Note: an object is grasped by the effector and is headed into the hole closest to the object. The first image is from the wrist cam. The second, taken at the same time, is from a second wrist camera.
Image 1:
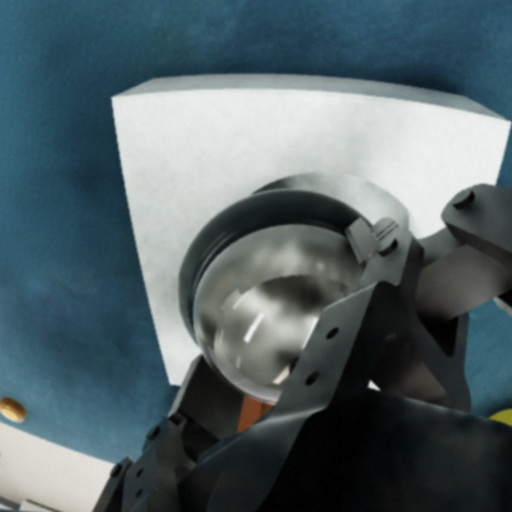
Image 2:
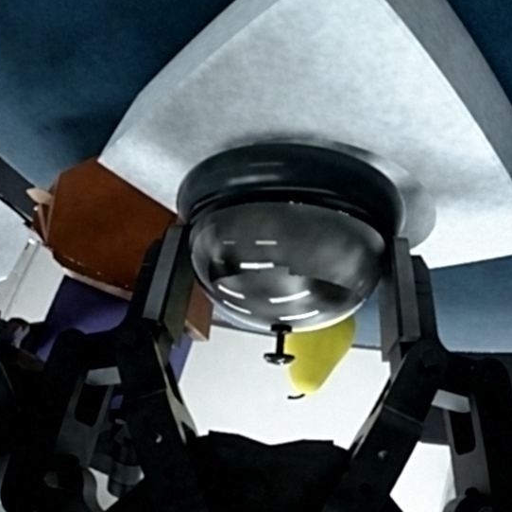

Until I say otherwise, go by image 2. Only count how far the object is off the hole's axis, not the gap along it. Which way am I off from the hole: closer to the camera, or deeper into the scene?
Closer to the camera.

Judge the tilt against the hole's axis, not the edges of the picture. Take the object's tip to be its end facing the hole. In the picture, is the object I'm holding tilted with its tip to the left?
Yes

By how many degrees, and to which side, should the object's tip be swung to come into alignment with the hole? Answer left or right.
11 degrees, right

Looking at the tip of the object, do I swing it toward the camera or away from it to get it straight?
Toward

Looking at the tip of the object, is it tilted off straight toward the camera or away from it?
Away

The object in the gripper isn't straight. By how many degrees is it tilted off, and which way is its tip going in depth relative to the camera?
2°, tip away from the camera

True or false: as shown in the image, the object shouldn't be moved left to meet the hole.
True

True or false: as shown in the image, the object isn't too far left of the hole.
False

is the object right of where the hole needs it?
no
